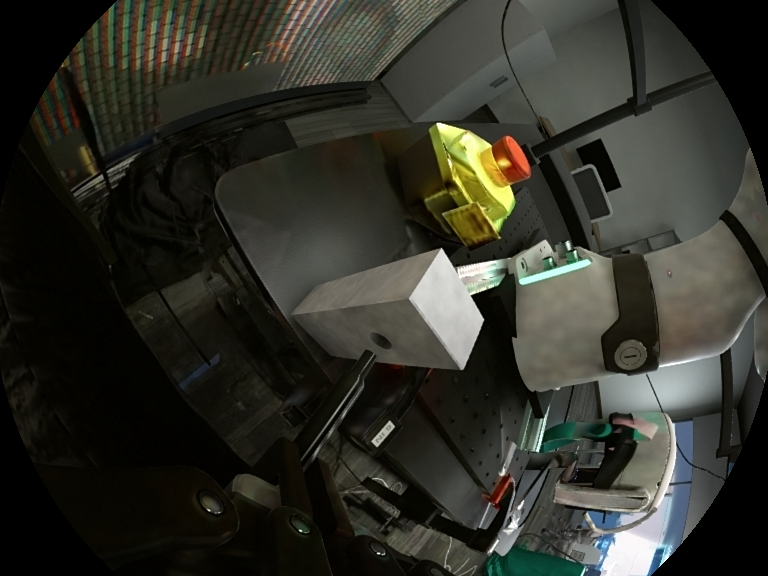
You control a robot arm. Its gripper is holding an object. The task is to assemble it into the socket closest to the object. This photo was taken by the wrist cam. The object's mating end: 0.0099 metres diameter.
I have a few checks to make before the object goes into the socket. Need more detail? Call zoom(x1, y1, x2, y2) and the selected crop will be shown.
zoom(280, 290, 420, 430)
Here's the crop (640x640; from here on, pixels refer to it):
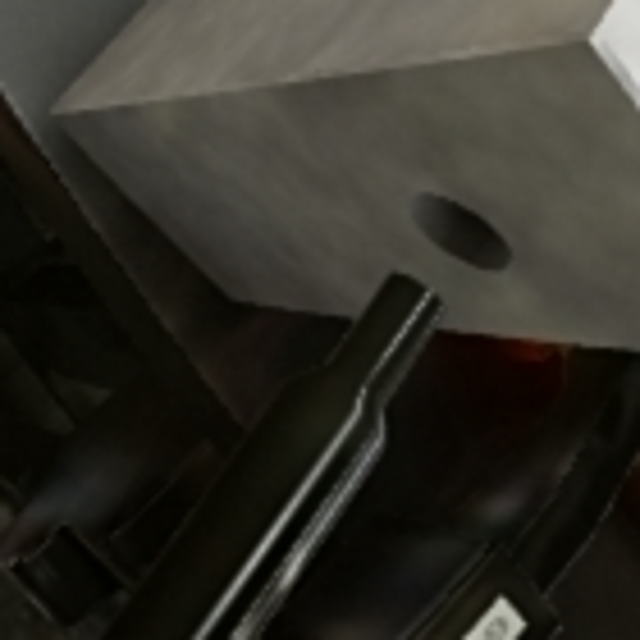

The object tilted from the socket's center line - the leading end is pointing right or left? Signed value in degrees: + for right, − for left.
-0.3

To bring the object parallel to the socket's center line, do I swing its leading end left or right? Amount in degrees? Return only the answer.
Right, 0.3 degrees

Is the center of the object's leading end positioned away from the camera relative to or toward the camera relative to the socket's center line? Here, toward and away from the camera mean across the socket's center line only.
Toward

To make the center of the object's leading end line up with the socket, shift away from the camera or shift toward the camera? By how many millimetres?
Away, 8.6 mm
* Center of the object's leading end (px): (416,293)
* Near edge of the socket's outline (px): (474,212)
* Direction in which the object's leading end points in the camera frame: [0.50, -0.67, 0.55]
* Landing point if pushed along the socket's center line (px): (479,199)
